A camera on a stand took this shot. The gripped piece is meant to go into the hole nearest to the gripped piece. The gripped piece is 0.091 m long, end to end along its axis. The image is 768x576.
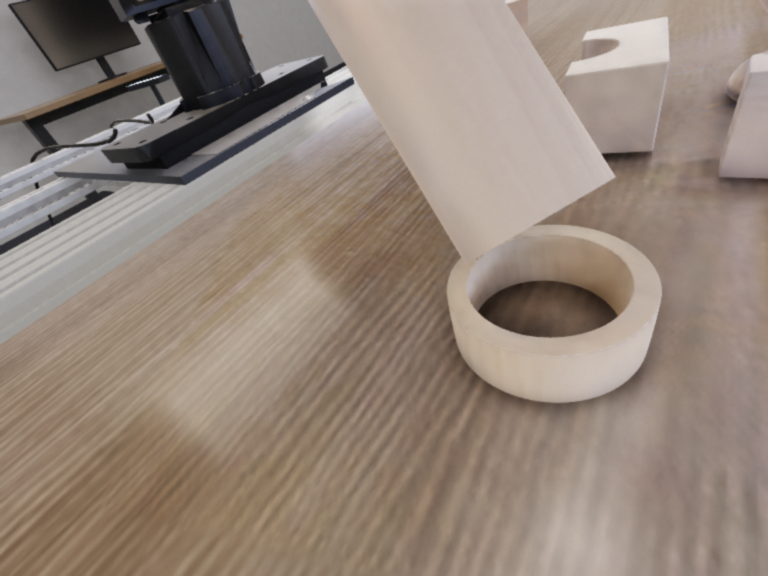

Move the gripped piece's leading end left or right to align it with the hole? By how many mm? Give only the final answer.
Right, 1.7 mm
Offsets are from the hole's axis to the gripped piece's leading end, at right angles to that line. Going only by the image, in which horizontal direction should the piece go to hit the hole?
Rightward
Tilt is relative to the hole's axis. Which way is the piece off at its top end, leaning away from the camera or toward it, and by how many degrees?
Away from the camera, 33°
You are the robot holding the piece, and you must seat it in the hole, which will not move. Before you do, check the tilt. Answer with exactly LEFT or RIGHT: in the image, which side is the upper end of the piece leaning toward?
LEFT
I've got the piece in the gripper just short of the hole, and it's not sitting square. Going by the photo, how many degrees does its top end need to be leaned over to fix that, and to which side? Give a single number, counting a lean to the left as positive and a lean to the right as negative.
-29°
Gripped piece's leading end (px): (534,224)
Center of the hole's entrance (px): (543,278)
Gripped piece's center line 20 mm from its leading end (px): (481,138)
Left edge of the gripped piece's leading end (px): (466,263)
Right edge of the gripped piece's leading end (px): (614,177)
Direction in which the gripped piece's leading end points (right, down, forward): [0.50, 0.86, -0.05]
